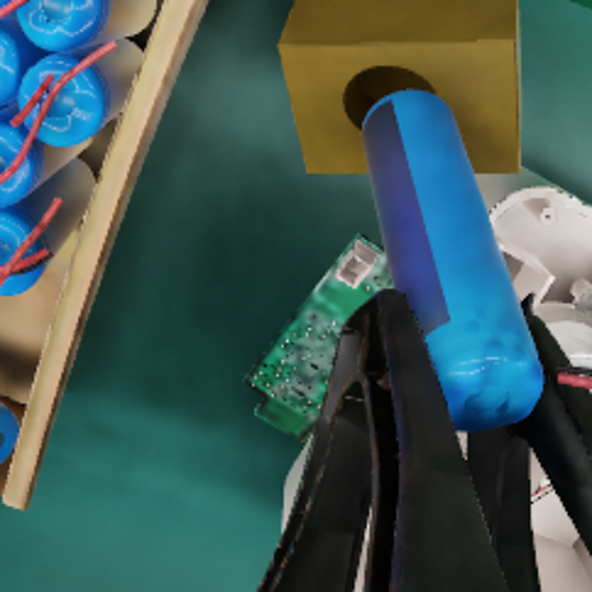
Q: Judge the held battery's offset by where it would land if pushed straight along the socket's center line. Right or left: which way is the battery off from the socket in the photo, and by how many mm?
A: Right, 3.9 mm

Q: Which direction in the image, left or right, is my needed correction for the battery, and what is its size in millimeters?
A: Left, 3.9 mm

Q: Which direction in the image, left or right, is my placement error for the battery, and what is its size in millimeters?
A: Right, 3.9 mm

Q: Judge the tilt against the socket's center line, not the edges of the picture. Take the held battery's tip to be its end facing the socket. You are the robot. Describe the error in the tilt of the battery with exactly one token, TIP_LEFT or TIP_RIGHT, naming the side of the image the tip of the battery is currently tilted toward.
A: TIP_LEFT

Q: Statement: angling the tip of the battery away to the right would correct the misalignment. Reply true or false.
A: true

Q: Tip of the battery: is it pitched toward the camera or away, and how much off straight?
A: Away, 6°

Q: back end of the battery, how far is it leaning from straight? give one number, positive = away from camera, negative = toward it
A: -6°

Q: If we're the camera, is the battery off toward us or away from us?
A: away from us

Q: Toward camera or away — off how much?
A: 2.1 mm away from the camera.
